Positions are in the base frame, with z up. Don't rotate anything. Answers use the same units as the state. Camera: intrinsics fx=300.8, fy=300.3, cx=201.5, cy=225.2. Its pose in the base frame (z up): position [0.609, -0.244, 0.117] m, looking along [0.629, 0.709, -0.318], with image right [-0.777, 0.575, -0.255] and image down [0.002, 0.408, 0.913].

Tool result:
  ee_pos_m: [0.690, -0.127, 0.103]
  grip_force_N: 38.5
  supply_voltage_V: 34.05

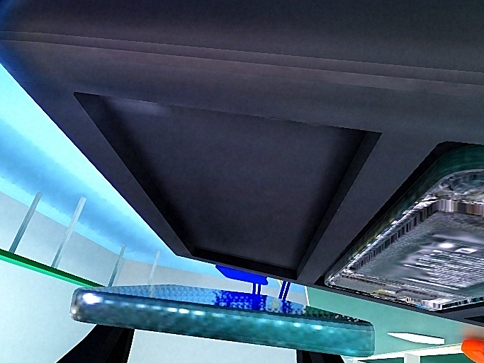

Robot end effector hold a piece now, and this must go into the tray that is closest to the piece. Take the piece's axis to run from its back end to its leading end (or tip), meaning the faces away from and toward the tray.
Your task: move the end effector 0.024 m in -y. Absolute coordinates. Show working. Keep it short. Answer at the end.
Now at [0.690, -0.127, 0.103]
Move by [0.000, -0.024, 0.000]
x: 0.690 + 0.000 = 0.690
y: -0.127 - 0.024 = -0.151
z: 0.103 + 0.000 = 0.103
=> [0.690, -0.151, 0.103]
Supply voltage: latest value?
34.05 V
